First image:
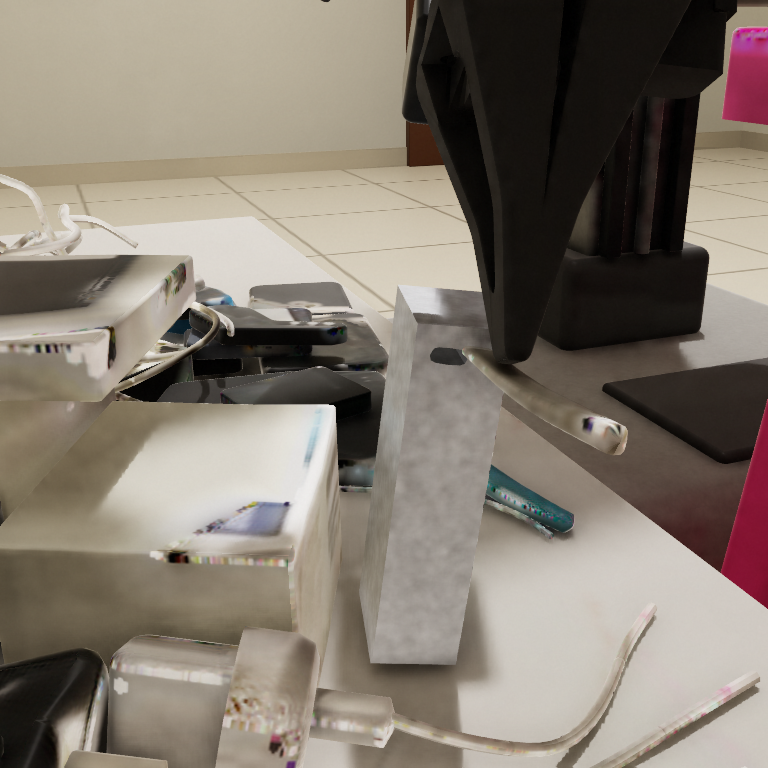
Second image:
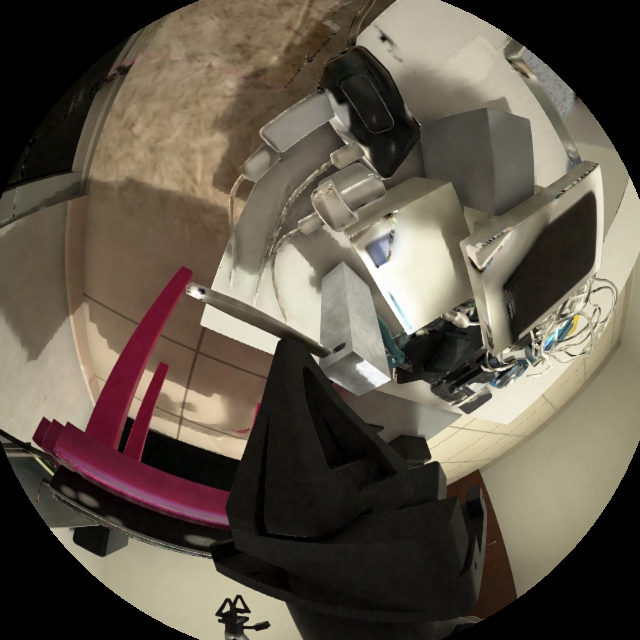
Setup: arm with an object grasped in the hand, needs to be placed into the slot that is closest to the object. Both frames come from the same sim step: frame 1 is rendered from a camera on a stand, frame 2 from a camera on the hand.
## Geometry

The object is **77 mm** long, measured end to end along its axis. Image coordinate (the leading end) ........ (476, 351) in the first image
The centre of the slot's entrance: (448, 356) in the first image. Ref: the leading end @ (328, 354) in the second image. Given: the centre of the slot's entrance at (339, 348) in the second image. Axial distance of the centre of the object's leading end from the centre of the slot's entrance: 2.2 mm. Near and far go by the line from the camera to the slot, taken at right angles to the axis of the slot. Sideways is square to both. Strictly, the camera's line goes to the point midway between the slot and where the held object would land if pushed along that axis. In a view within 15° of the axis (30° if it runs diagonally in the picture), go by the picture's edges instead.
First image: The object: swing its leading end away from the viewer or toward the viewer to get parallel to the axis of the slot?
Toward

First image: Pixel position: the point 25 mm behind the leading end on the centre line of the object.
(510, 373)

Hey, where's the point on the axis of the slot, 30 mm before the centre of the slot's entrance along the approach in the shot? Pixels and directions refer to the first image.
(475, 403)

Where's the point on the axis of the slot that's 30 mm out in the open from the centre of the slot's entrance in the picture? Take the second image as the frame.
(295, 316)

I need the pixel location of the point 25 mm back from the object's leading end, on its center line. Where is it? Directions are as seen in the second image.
(289, 336)

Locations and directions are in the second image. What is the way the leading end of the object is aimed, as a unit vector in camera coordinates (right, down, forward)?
[0.74, 0.42, 0.52]

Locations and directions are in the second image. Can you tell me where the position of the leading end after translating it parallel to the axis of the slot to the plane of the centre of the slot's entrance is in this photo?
(330, 356)

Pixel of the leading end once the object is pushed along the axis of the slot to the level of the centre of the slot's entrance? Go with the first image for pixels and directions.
(474, 348)
